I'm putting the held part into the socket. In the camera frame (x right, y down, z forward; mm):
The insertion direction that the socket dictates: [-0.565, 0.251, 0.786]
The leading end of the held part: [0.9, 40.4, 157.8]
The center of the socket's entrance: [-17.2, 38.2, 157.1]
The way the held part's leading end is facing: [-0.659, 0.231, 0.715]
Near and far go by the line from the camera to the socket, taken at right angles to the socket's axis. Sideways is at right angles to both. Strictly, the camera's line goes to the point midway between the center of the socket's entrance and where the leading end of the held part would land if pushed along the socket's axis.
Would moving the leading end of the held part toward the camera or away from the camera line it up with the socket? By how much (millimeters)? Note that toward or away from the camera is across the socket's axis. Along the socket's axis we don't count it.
Toward, 15.4 mm
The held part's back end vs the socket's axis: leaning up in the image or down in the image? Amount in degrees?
Down, 1 degree
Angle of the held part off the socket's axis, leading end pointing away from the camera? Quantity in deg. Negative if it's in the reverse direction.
-7
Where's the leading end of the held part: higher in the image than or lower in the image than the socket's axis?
Lower
